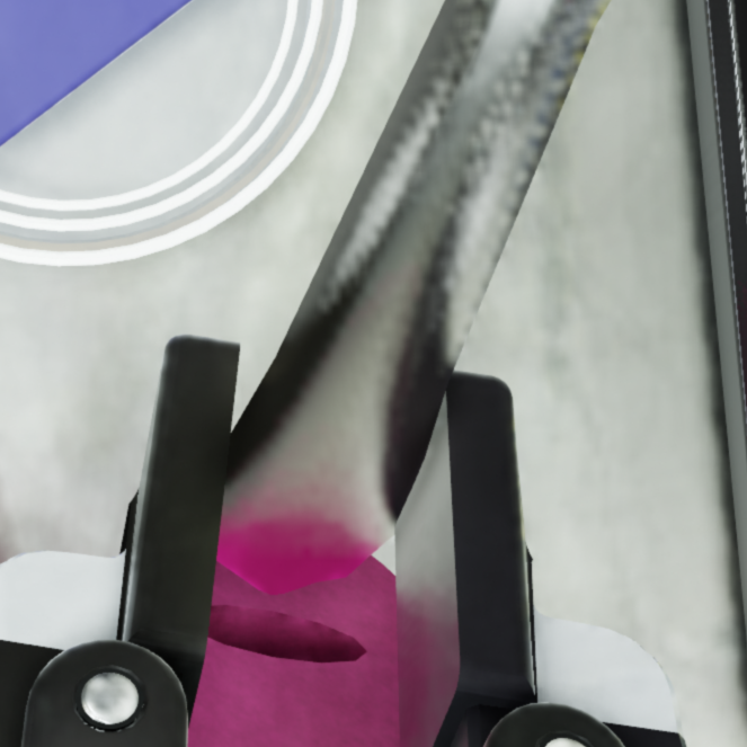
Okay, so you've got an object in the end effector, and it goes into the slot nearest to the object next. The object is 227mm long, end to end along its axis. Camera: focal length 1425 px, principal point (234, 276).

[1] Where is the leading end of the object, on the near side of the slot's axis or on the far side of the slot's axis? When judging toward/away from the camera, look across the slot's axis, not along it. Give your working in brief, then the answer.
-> Leading end at (272, 571), slot at (273, 633)
Gap along the axis ≈ 16.3 mm
Pushed straight in, it lands at (242, 663)
Its miss has a component of 38.5 px to the near side
Scale that way ≈ 5.99 px/mm
Offset = 38.5 / 5.99 = 6.4 mm
=> near side

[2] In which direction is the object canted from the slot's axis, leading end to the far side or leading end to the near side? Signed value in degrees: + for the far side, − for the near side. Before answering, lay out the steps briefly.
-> If it were straight, the object would be seen about 46° from end-on
It's seen about 25° from end-on
Its rear end leans 46 - 25 = 21° to the near side, so its leading end points to the far side
=> 21

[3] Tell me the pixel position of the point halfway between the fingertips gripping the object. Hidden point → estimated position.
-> (321, 422)

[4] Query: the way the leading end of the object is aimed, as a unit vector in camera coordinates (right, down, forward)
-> [-0.16, 0.56, 0.81]

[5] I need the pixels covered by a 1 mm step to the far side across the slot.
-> 5.8

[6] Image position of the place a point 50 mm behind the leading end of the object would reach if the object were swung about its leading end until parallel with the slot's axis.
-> (390, 214)

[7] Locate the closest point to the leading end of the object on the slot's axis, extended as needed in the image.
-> (304, 542)

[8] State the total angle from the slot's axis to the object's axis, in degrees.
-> 21 degrees
